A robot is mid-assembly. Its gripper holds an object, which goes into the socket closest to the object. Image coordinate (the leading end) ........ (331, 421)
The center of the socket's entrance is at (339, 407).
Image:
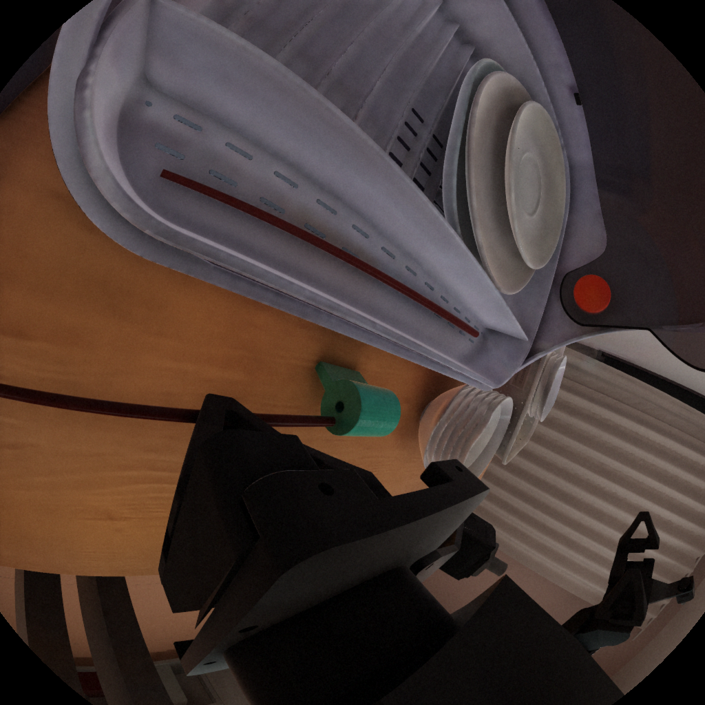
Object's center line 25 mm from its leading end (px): (301, 420)
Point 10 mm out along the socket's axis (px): (327, 405)
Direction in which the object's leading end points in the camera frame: [0.61, 0.17, 0.77]
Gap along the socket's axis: 4 mm
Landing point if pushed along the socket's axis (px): (336, 421)
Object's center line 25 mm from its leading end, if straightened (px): (299, 418)
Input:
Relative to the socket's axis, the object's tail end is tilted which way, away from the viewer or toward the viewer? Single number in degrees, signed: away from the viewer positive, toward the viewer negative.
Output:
-4
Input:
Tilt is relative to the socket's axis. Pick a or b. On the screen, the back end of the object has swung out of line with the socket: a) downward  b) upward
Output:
a
